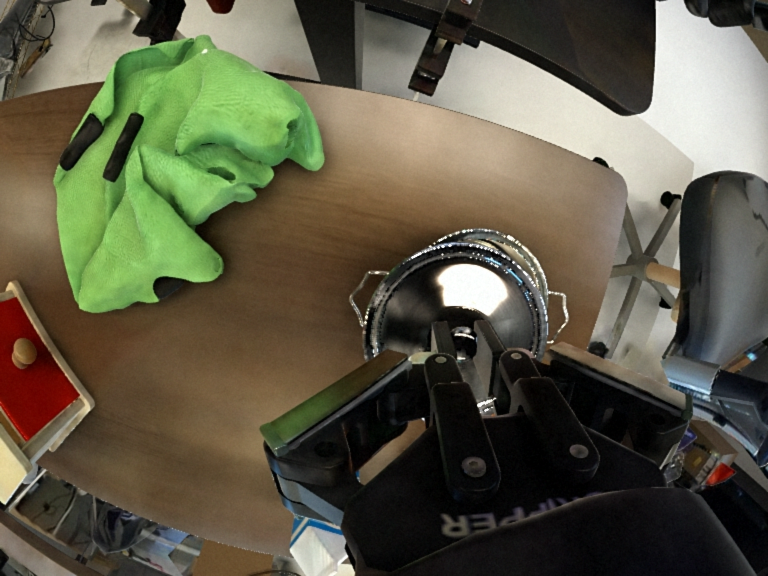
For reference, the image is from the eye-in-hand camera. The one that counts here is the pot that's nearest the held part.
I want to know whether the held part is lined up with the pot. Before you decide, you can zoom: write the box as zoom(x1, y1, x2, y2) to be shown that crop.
zoom(230, 150, 610, 530)
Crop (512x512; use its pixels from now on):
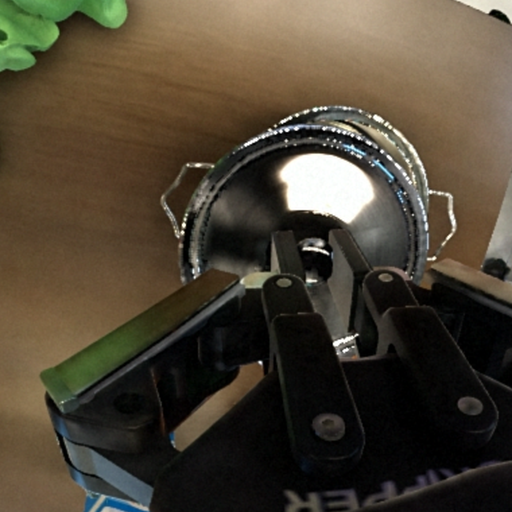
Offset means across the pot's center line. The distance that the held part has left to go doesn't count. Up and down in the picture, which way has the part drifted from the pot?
Down
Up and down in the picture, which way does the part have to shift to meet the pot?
Up
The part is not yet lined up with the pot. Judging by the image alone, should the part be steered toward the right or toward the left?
Toward the right
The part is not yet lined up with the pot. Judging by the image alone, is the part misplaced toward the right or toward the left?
Toward the left
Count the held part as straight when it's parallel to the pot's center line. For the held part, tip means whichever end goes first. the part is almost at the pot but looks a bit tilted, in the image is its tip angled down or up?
its tip is angled down.
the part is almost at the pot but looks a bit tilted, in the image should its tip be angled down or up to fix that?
its tip should be angled up.
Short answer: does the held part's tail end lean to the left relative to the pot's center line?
yes
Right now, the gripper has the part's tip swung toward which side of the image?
Right
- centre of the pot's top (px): (331,221)
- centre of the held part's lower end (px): (307,253)
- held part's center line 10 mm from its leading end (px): (311,261)
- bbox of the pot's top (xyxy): [218, 106, 429, 320]
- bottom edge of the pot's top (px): (320,320)
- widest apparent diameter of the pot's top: 225 px
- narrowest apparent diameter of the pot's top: 200 px
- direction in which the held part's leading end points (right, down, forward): [0.05, -0.13, 0.99]
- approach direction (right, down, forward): [-0.08, -0.25, 0.97]
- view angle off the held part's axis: 18 degrees
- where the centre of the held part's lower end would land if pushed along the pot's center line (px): (291,231)
